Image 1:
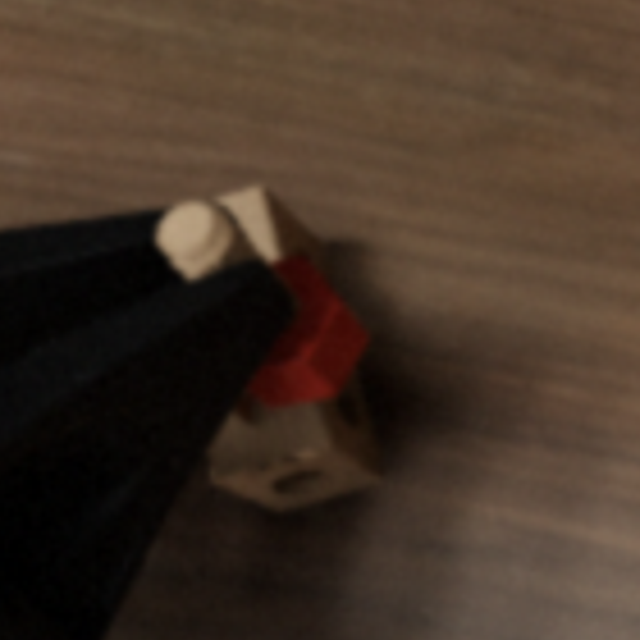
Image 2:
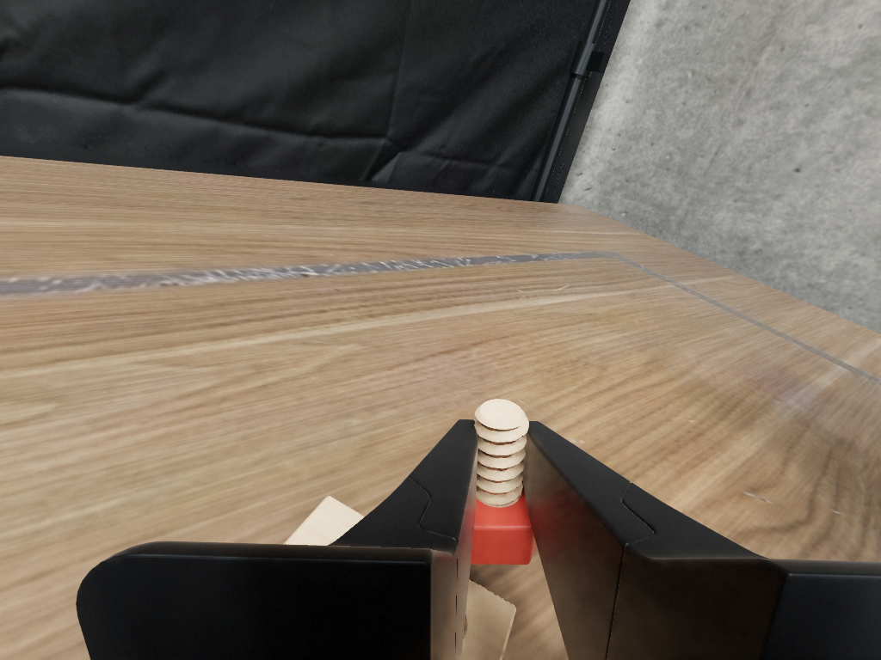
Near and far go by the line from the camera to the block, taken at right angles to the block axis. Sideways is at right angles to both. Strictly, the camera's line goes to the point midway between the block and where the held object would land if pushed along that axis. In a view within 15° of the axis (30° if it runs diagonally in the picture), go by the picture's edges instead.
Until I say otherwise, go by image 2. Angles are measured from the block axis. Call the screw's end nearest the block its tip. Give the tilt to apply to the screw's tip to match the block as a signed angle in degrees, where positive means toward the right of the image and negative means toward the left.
-14°
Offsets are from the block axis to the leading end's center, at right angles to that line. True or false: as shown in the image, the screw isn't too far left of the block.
True
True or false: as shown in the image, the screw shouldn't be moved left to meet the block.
False
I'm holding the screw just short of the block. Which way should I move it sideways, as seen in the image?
Left.
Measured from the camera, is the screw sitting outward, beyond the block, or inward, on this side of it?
Outward
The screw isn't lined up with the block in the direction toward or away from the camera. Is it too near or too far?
Too far
